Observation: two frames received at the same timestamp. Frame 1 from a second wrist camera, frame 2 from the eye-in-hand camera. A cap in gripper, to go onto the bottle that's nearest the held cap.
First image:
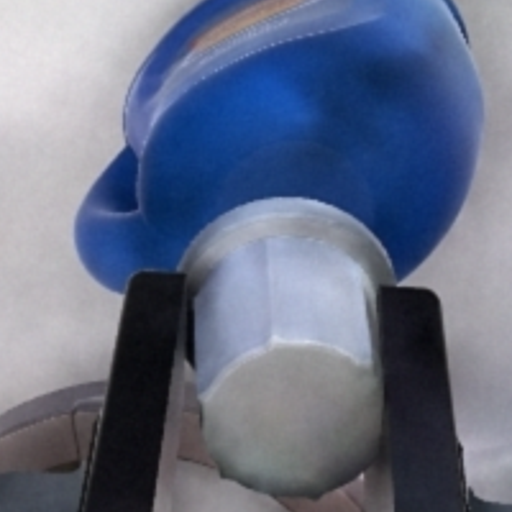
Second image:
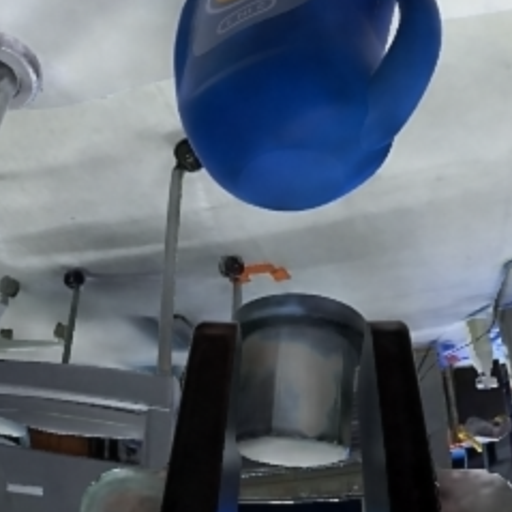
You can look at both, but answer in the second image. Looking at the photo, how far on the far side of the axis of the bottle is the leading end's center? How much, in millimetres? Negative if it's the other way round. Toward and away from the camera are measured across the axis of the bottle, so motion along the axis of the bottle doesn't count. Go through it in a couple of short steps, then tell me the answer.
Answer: The second image: leading end at x=299, y=330, bottle at x=293, y=182
The first image: leading end at x=284, y=294, bottle at x=292, y=216
Let g be the gap along the axis, d the offset away from the second image's camera, and s the offset to the right in the second image
s ≈ 0.1 mm
In the second image it looks 27.5 mm out along the axis: 0.8 g + 0.6 d = 27.5
In the first image it looks 9.0 mm out along the axis: 0.32 g - 0.95 d + 0.04 s = 9.0
Solving: g = 33.1 mm, d = 1.7 mm
=> +1.7
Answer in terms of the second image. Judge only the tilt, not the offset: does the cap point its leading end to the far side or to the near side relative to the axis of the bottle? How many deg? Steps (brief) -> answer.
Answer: If it were straight, the cap would be seen about 70° from end-on
It's seen about 60° from end-on
Its back end leans 70 - 60 = 10° to the near side, so its leading end points to the far side
=> far side, 10 degrees
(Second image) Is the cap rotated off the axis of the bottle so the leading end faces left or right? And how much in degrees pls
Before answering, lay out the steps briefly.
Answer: Leading end at x=299, y=330
20 mm back along its center line: x=291, y=431
If it were straight, that would be at x=302, y=436
The difference has a component of 10.5 px left
At about 5.94 px/mm, that's 10.5 / 5.94 = 1.8 mm
Its back end leans asin(1.8 / 20) = 5° that way, so its leading end points right
=> right, 5 degrees
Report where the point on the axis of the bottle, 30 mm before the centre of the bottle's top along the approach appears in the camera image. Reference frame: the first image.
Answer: x=285, y=297
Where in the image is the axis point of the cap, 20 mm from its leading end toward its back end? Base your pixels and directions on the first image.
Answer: x=293, y=400
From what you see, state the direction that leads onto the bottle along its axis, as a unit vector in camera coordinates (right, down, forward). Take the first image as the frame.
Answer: [0.07, -0.19, 0.98]
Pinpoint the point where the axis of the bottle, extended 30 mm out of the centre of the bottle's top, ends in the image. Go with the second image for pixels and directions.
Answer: x=298, y=312
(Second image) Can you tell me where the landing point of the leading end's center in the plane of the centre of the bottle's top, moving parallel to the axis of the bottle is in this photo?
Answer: x=293, y=186
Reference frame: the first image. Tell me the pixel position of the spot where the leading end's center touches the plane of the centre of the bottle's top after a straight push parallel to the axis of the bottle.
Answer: x=292, y=206
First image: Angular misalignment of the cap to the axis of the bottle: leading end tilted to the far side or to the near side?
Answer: near side
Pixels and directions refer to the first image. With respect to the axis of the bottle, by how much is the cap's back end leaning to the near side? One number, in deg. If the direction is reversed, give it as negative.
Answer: -10
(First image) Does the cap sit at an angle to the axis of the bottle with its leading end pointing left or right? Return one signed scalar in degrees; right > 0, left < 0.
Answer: -6
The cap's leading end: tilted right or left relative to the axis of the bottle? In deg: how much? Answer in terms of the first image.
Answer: left, 6 degrees
